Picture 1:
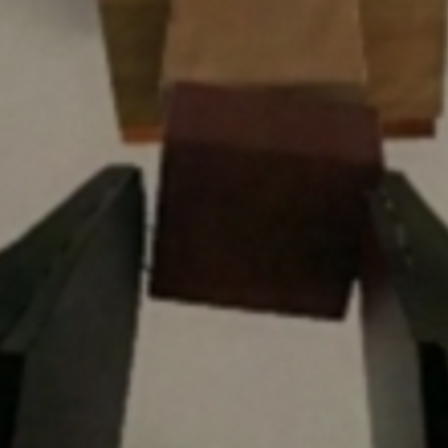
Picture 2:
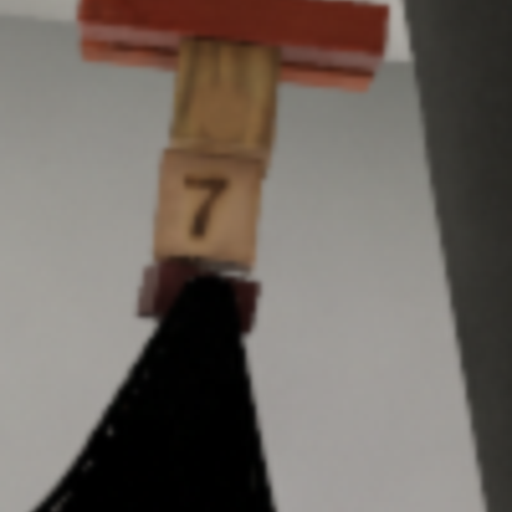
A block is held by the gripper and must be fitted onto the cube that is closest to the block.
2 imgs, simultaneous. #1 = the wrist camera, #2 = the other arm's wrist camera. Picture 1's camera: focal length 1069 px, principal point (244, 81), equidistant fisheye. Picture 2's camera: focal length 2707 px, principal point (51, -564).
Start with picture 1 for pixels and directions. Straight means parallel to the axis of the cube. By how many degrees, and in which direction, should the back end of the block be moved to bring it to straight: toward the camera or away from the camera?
5°, away from the camera
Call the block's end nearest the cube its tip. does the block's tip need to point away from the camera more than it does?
no
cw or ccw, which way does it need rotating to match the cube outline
ccw
